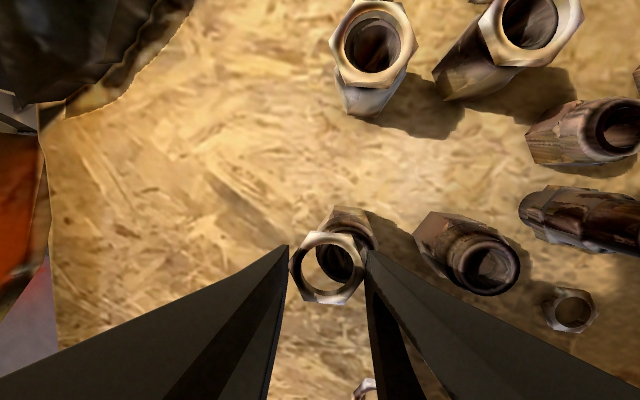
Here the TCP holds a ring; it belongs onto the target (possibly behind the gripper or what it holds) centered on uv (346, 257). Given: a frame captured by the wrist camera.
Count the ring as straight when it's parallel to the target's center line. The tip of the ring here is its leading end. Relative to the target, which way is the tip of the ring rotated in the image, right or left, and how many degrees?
Left, 5 degrees
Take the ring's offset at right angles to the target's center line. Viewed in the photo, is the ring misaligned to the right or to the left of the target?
Left
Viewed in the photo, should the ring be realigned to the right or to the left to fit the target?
Right
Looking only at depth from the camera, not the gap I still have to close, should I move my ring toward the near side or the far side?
Toward the near side.
